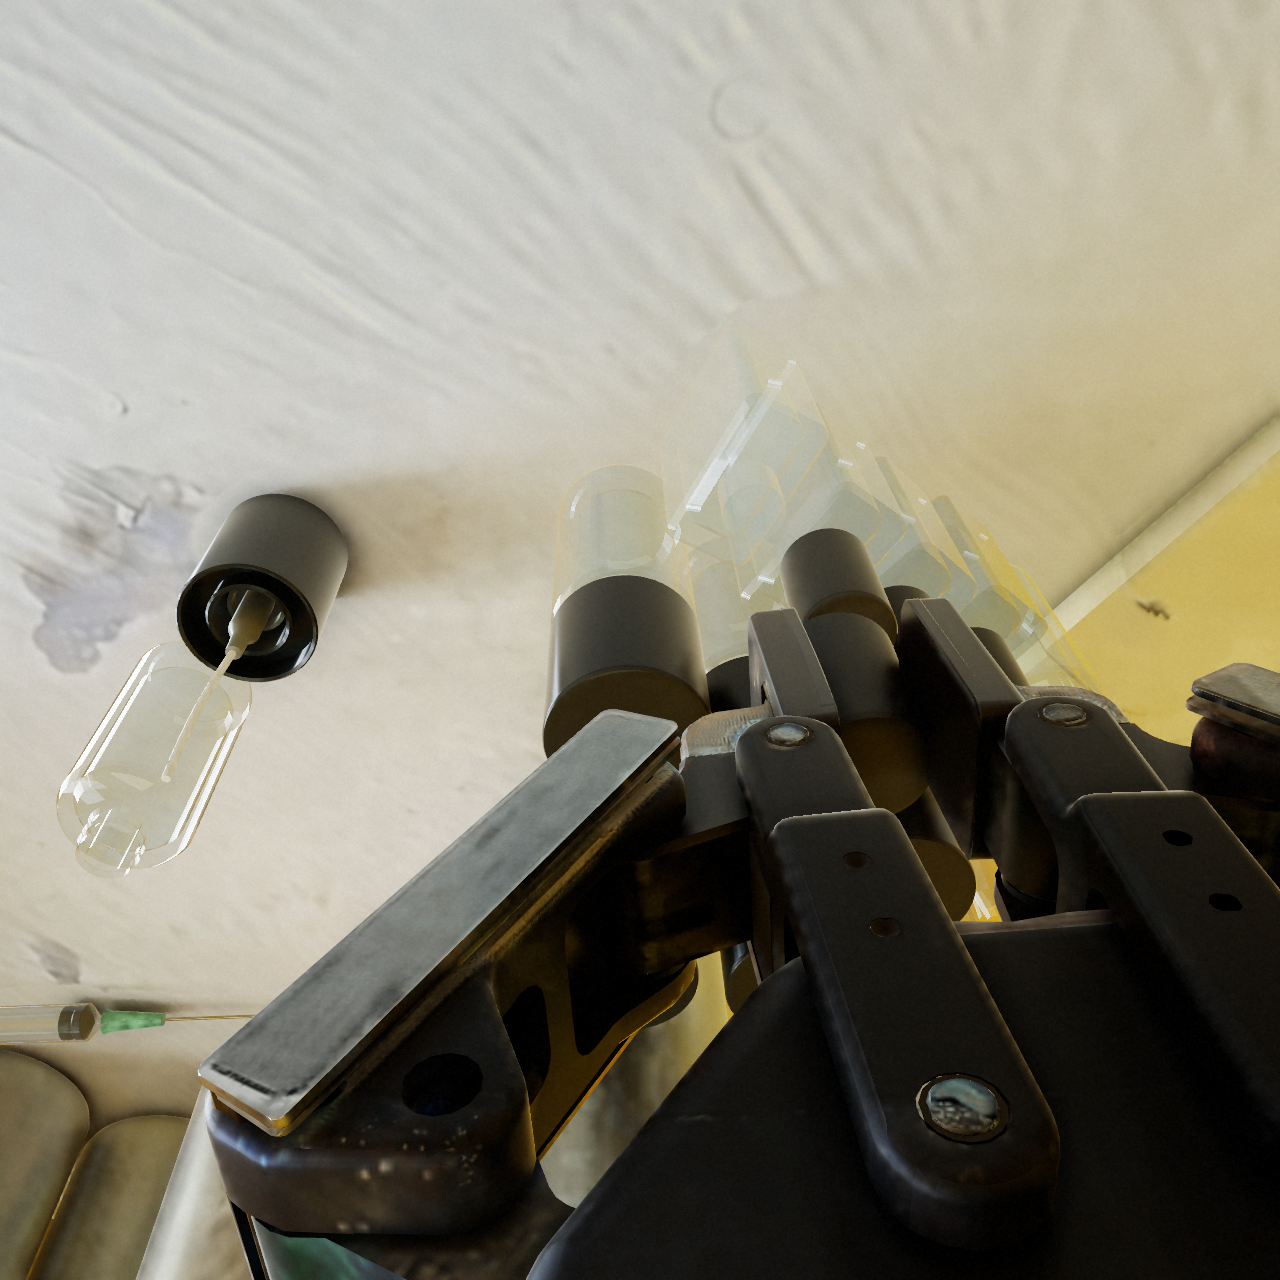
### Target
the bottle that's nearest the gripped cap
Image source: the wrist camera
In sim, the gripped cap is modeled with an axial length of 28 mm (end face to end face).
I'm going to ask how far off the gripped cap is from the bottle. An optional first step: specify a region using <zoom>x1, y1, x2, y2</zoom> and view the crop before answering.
<zoom>520, 470, 1010, 960</zoom>
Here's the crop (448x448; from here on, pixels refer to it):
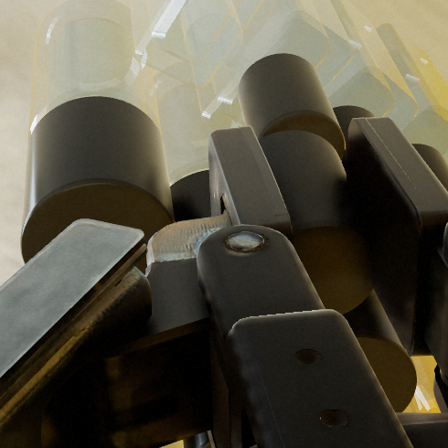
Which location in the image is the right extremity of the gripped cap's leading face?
(340, 161)
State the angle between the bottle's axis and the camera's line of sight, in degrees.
27
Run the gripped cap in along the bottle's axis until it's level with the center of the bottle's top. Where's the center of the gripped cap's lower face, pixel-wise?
(247, 51)
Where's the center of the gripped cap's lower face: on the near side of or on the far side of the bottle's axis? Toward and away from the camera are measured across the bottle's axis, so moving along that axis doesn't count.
far side
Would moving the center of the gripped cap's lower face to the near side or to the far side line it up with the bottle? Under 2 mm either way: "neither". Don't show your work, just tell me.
near side
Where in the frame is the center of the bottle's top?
(214, 39)
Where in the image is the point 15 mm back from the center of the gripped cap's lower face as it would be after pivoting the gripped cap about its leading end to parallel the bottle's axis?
(303, 227)
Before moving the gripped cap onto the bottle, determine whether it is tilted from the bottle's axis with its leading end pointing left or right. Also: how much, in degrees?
0°
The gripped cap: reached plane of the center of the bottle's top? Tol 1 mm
no
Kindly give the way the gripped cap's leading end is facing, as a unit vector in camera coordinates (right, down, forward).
[-0.04, -0.54, 0.84]
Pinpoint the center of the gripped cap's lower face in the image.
(287, 176)
